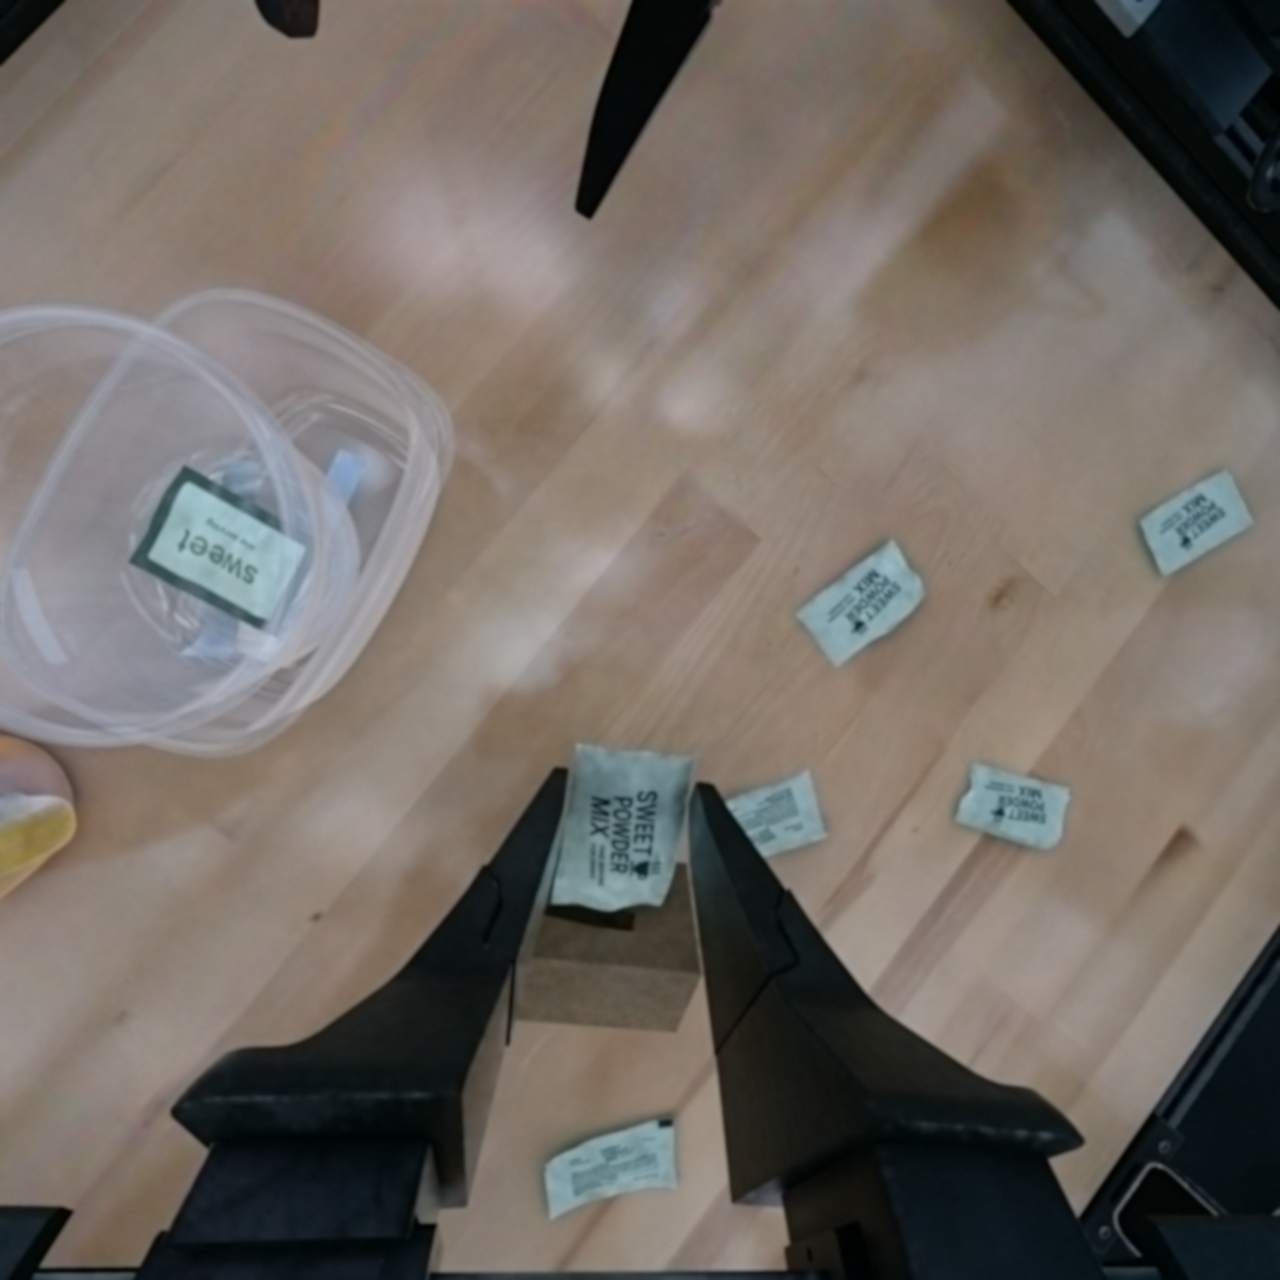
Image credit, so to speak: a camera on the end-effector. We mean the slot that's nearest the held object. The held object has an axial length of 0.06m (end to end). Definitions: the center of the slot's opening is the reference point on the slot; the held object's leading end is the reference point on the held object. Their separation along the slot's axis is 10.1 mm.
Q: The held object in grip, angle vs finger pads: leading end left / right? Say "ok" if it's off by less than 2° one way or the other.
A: ok

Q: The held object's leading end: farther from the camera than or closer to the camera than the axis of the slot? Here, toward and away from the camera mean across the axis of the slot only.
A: closer

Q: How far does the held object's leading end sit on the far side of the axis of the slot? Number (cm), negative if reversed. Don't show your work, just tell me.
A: -0.20

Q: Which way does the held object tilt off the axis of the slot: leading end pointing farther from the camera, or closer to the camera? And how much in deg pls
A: closer, 1°

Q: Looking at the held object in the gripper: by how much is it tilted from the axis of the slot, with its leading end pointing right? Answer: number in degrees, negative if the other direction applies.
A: 2

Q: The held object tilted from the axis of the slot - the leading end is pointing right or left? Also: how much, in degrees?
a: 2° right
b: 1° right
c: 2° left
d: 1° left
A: a

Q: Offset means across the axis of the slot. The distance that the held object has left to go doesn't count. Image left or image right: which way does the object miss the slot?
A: Image right

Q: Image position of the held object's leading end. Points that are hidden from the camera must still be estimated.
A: (606, 906)

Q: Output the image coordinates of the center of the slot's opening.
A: (583, 915)

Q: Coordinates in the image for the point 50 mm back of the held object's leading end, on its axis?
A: (633, 779)

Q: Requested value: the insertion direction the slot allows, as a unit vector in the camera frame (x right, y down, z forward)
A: [-0.20, 0.88, 0.43]

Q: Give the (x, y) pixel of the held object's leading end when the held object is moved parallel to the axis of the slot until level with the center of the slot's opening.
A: (601, 926)

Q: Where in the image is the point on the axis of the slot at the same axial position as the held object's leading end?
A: (588, 894)
